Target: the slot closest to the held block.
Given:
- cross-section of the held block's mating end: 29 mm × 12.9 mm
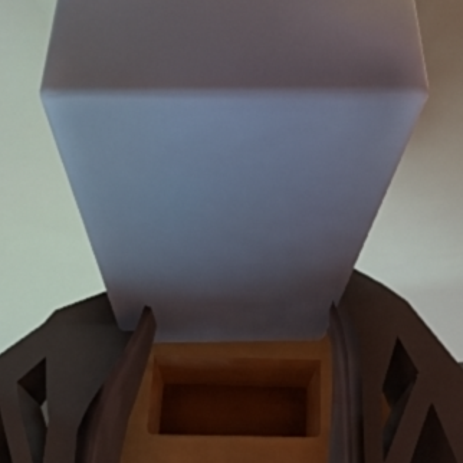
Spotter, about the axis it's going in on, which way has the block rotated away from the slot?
Counterclockwise
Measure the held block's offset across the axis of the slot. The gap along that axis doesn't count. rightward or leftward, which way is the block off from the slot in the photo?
leftward
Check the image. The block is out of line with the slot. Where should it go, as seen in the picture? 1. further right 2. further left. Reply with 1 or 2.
1
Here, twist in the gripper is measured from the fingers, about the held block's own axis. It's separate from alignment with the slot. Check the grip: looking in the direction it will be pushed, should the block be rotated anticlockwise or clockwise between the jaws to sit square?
It should be rotated clockwise between the jaws.
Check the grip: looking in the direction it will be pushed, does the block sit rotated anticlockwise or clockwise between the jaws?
It sits rotated anticlockwise between the jaws.
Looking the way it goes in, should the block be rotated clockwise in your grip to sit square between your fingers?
Yes
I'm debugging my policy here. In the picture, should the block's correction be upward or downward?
Downward
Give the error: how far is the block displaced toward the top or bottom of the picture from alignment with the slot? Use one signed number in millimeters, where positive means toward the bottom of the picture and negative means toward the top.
-8.3 mm
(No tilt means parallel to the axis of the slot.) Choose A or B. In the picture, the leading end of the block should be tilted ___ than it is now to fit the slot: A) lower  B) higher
B
